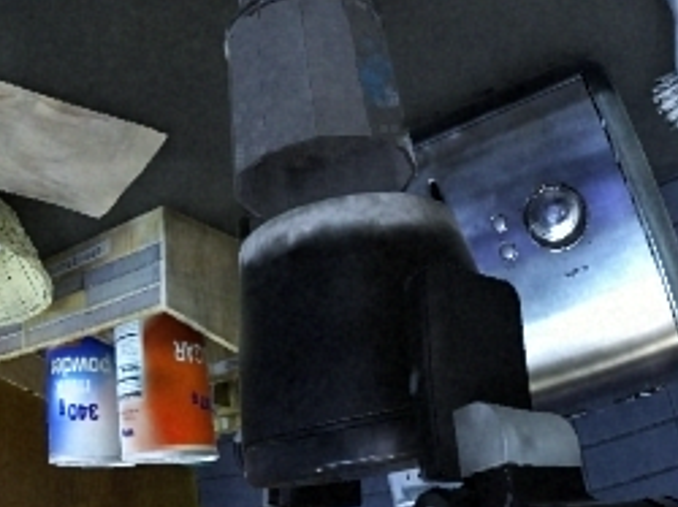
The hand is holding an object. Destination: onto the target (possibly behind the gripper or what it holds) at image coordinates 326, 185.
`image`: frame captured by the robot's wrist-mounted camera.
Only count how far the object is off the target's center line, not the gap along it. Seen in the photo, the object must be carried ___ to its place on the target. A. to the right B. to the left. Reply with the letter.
B
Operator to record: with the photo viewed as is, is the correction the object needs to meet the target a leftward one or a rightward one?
Leftward
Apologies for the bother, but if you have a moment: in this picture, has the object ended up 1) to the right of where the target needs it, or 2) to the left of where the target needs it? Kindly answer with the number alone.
1
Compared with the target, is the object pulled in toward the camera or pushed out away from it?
Pulled in
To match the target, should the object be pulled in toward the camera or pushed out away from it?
Pushed out
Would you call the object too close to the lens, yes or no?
Yes
